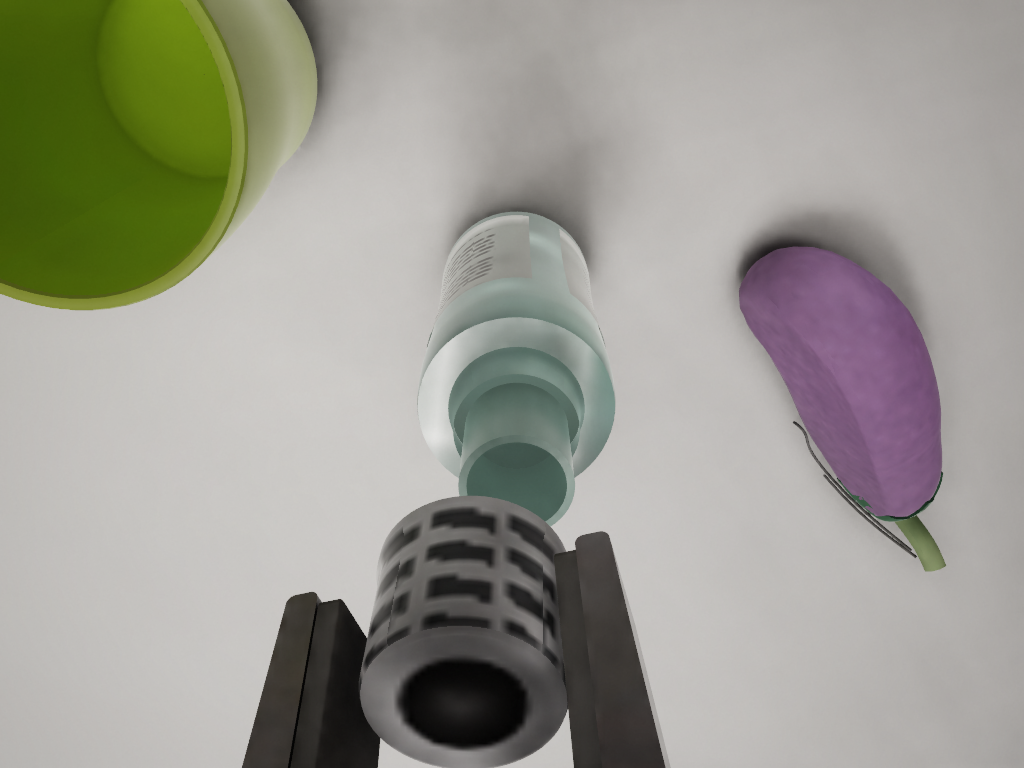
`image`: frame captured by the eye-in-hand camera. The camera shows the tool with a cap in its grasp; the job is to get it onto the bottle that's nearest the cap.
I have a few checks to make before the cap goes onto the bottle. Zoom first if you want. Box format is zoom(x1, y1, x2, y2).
zoom(360, 320, 750, 710)
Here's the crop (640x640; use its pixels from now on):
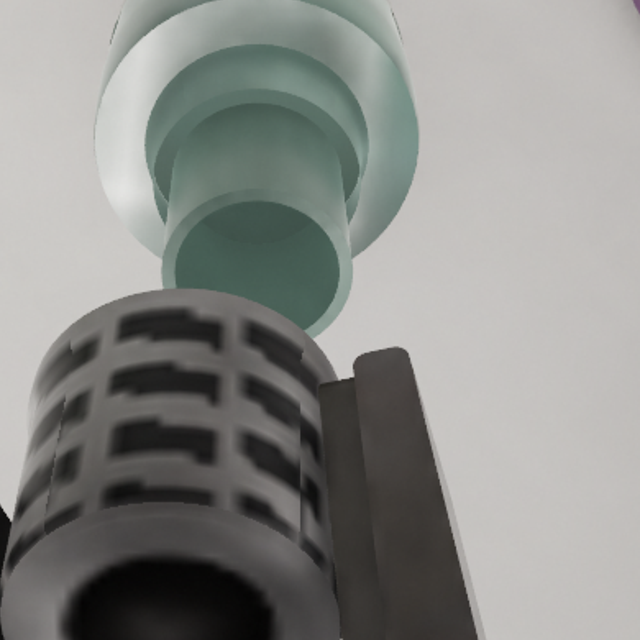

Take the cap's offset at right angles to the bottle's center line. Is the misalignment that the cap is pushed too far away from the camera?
No

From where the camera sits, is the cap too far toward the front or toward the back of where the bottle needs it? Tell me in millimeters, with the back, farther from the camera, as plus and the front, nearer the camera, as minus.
-1 mm

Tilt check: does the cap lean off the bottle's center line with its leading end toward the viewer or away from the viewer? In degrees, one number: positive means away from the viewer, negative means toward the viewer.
-5

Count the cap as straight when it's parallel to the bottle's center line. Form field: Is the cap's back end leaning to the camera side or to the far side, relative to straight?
The back end leans 5° to the far side.
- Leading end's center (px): (187, 415)
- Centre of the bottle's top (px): (257, 273)
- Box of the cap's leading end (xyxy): [31, 288, 344, 529]
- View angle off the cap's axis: 42°
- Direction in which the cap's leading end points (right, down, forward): [0.02, -0.49, 0.87]
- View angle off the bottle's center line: 31°
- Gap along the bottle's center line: 26 mm
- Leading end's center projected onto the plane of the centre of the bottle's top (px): (197, 264)
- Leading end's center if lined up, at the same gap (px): (258, 426)
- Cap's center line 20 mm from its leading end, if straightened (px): (176, 580)
